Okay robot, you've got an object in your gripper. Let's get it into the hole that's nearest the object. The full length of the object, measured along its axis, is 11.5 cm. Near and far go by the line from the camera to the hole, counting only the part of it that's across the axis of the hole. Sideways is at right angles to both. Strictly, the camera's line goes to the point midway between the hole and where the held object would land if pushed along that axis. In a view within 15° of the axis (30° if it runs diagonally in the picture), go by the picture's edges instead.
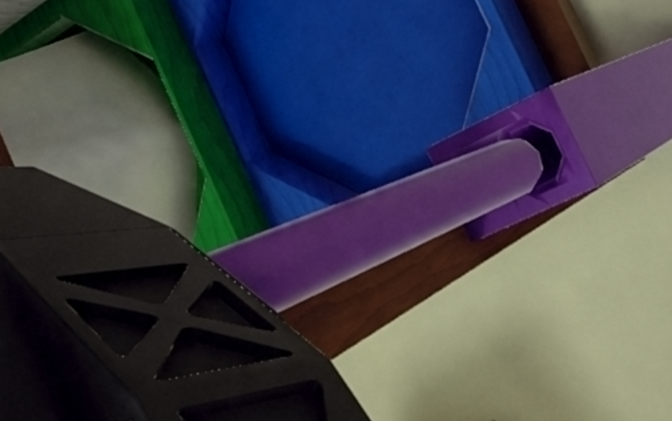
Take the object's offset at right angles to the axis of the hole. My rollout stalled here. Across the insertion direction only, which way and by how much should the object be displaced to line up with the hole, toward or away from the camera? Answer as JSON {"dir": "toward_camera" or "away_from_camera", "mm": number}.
{"dir": "away_from_camera", "mm": 7}
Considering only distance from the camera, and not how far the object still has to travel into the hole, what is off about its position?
It is too close to the camera
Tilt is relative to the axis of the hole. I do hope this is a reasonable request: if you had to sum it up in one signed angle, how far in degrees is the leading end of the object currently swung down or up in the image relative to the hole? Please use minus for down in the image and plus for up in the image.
-2.0°
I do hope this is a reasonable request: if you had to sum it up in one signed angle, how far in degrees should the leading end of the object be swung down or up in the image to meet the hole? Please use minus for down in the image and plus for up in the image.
+2.0°
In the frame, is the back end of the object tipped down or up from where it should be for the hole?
up
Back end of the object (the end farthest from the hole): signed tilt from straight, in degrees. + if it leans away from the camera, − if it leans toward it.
2.0°
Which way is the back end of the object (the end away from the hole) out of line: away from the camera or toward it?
Away from the camera
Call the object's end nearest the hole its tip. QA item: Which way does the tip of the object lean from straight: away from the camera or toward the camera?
The tip leans 2.0° toward the camera.
